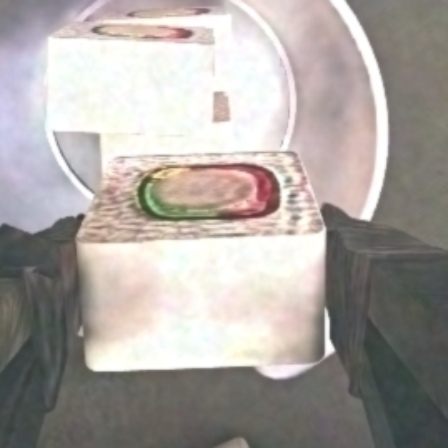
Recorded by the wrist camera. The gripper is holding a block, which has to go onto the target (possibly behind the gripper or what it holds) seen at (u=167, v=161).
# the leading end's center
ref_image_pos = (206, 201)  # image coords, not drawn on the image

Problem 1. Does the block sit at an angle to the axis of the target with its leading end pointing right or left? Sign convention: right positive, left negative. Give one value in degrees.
1

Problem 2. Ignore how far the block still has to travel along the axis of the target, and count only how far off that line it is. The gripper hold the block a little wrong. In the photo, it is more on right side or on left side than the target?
Right side

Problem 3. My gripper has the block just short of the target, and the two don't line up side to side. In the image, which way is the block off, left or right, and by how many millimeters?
Right, 9 mm

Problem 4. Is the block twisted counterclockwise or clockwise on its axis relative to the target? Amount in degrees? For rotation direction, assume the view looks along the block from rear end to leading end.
clockwise, 1 deg

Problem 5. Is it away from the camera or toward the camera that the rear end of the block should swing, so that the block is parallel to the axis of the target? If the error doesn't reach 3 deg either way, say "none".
toward

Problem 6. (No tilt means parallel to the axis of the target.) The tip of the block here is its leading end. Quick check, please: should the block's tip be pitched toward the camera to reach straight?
No

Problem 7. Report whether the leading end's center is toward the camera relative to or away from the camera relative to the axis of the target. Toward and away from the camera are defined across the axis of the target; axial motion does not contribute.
toward

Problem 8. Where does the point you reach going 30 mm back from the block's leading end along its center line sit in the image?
(206, 280)

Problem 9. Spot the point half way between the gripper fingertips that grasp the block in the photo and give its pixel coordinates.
(204, 233)

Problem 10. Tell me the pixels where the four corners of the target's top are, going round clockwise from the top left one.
(99, 128), (230, 120), (233, 194), (105, 202)

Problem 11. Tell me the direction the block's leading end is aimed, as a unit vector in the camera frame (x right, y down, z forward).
[-0.01, -0.21, 0.98]

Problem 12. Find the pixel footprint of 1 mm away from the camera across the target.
3.5

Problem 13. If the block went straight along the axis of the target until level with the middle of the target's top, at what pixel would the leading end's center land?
(201, 134)

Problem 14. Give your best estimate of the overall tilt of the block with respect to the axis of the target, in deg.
4 deg
